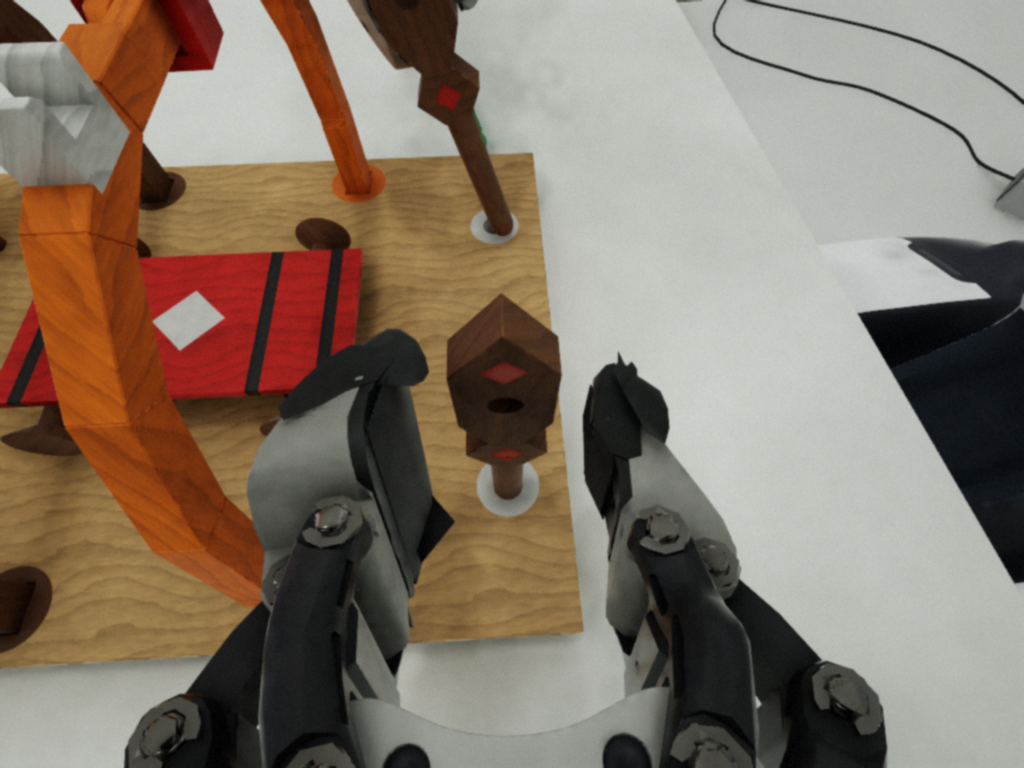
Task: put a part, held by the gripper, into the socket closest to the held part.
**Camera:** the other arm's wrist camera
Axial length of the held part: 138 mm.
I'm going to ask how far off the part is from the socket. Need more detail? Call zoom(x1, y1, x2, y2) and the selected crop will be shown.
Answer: zoom(440, 170, 550, 280)
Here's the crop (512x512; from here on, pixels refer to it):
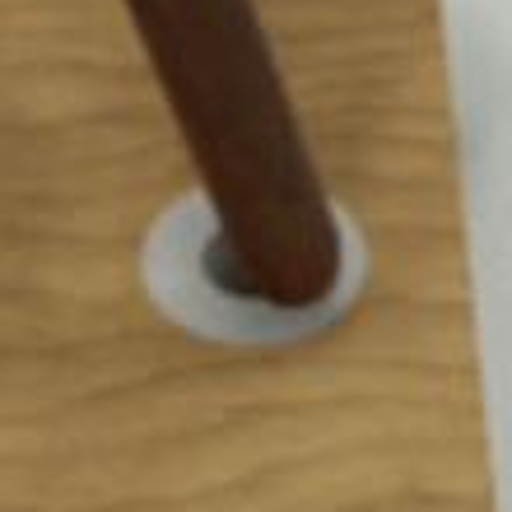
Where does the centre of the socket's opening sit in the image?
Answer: [253, 259]
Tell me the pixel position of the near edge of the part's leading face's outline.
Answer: [301, 312]
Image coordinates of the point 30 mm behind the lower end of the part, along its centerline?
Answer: [212, 57]
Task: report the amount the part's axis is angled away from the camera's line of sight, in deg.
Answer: 46°
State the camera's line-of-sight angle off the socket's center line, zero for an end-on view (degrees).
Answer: 44°
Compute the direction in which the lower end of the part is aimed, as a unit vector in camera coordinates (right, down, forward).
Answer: [0.26, 0.43, 0.86]
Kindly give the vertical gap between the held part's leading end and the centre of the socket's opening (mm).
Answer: 3.4 mm
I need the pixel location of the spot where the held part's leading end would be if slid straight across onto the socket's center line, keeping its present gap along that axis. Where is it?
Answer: [252, 235]
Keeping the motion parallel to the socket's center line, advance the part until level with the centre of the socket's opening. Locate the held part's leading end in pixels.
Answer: [300, 301]
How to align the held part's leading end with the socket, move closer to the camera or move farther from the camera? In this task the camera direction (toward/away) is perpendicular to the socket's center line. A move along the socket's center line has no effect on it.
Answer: farther
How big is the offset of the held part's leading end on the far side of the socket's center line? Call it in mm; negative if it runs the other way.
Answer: -6.1
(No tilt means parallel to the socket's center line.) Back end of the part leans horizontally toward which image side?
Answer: Left
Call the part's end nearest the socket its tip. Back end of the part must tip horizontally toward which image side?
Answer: Right
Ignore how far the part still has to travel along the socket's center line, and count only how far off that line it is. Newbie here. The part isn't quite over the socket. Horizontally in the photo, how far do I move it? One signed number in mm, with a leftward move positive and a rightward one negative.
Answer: +4.8 mm
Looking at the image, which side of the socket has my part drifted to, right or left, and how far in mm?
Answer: Right, 4.8 mm
